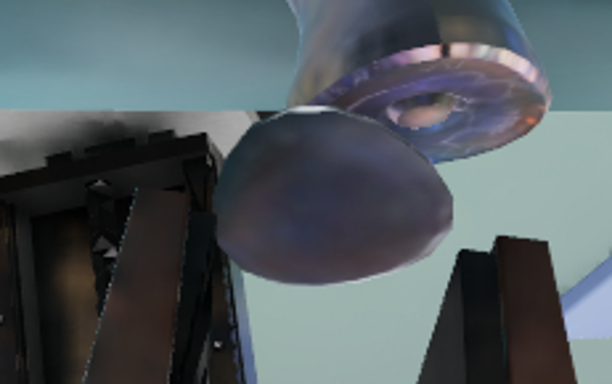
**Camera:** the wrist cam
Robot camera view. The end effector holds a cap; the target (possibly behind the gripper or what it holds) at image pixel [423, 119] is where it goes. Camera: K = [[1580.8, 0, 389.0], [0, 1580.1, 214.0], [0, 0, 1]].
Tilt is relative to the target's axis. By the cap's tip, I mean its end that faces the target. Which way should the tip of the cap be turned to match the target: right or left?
Left

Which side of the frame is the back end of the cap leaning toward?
Left

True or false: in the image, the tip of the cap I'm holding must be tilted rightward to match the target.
False

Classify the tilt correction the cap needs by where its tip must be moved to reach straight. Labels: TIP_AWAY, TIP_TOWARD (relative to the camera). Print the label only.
TIP_TOWARD

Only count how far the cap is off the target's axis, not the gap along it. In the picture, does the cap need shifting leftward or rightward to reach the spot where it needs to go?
It needs shifting rightward.

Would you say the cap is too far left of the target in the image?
Yes

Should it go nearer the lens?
No

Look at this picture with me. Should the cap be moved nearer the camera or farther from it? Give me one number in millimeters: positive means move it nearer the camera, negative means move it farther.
-1 mm

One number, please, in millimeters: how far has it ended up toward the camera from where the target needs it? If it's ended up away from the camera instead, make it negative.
+1 mm
